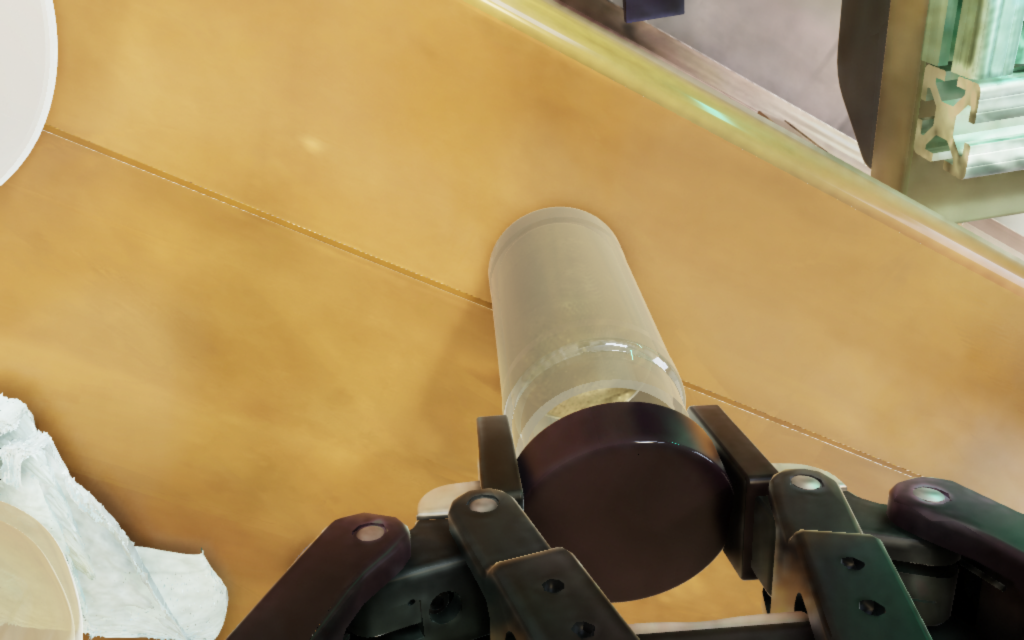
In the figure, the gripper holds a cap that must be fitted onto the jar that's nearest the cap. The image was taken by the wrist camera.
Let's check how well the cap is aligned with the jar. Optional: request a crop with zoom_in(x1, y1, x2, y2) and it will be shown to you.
zoom_in(410, 260, 790, 640)
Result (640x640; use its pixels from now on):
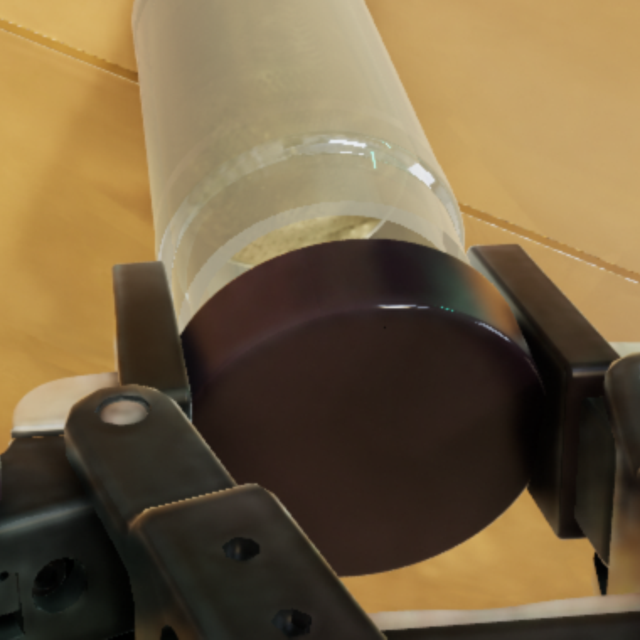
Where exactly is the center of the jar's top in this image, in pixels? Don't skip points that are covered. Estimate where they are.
(328, 324)
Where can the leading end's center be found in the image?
(342, 380)
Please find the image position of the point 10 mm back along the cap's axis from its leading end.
(359, 441)
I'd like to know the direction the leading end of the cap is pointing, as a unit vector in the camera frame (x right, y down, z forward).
[-0.08, -0.52, 0.85]
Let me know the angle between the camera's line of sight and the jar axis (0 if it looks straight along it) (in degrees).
43°
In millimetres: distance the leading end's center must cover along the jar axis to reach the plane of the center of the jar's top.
7.3 mm
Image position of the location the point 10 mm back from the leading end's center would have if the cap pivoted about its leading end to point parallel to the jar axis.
(359, 441)
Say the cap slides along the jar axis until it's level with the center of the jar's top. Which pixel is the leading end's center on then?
(331, 339)
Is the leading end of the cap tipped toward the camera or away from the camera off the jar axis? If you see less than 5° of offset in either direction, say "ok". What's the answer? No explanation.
ok
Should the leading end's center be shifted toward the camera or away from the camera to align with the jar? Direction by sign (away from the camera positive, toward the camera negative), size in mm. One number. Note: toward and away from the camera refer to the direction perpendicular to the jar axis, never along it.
-2.7
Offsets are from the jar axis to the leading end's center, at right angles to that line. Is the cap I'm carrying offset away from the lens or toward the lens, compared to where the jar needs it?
It's offset away from the lens.
